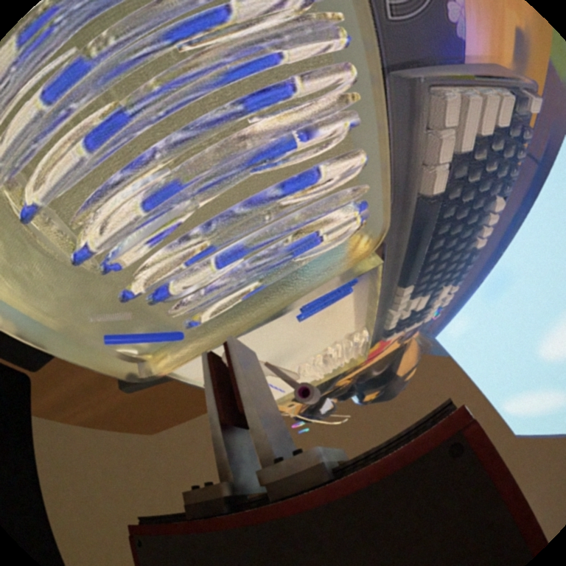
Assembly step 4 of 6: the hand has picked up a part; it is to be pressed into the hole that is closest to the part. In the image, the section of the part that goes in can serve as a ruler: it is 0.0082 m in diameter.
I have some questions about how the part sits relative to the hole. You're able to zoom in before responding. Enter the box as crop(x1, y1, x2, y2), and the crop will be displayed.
crop(240, 330, 340, 430)
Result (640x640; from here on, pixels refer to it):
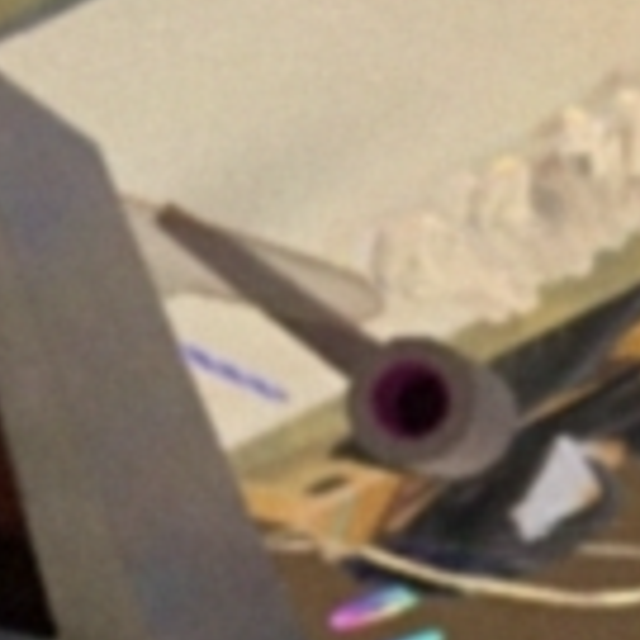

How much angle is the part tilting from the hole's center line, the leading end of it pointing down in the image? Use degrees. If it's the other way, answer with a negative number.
-3.1

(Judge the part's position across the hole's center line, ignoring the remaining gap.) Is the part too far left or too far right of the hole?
left

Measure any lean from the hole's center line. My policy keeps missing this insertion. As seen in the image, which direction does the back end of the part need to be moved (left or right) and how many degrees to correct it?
Right, 4.1 degrees

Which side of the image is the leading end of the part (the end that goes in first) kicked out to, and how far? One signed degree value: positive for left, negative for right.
-4.1°

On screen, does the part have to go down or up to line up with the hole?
Down

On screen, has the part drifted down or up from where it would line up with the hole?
Up
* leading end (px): [375, 305]
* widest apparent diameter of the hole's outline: 73 px
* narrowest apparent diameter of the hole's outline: 69 px
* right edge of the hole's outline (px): [446, 398]
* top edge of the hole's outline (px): [409, 364]
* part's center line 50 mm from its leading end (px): [255, 273]
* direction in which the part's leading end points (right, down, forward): [0.36, 0.42, 0.84]

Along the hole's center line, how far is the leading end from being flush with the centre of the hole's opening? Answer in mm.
Unclear from nearly end-on: probably 6 to 35 mm. A look from the side would settle it.
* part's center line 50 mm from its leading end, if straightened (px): [281, 251]
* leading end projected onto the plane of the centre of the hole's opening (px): [399, 320]
